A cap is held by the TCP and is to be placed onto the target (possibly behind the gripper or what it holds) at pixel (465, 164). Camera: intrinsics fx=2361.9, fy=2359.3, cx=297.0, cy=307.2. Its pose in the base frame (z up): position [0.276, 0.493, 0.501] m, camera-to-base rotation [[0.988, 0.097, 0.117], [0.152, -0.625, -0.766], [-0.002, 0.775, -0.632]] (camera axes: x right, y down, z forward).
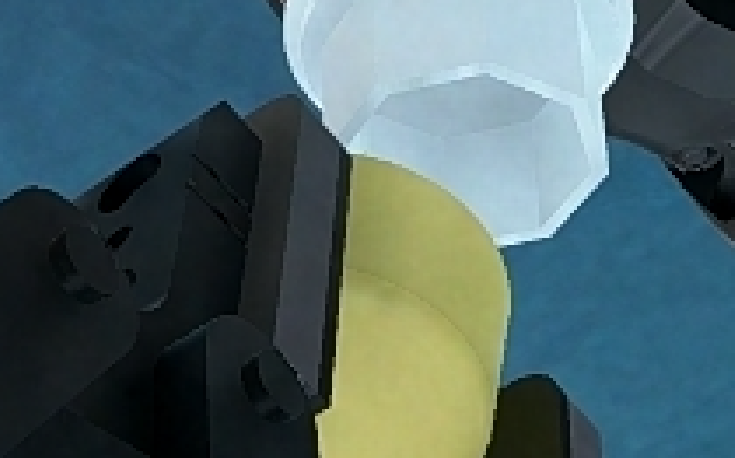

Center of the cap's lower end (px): [340, 290]
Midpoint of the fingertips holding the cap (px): [354, 354]
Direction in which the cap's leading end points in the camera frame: [0.15, -0.62, 0.77]
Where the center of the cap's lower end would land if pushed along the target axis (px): [339, 236]

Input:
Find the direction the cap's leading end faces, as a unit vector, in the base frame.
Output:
[0.17, -0.18, -0.97]

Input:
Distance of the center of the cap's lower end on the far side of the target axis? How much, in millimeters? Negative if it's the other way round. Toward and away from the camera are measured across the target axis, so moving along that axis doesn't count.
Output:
9.2

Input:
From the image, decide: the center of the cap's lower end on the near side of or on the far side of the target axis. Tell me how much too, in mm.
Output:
Far side, 9.2 mm

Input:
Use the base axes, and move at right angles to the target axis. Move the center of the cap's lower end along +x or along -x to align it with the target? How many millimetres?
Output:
+x, 9.5 mm

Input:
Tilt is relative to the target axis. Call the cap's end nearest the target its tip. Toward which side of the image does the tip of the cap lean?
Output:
Right

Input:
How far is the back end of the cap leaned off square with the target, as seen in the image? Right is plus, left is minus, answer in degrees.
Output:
-7.6°

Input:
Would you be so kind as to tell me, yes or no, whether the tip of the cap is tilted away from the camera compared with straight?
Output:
Yes

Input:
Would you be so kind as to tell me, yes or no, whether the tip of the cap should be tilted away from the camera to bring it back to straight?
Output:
No

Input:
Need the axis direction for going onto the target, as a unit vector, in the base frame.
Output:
[0.00, 0.00, -1.00]

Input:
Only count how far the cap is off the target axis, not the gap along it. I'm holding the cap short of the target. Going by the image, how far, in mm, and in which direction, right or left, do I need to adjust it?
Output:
11.7 mm, right

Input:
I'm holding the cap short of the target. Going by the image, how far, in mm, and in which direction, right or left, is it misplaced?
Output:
11.7 mm, left
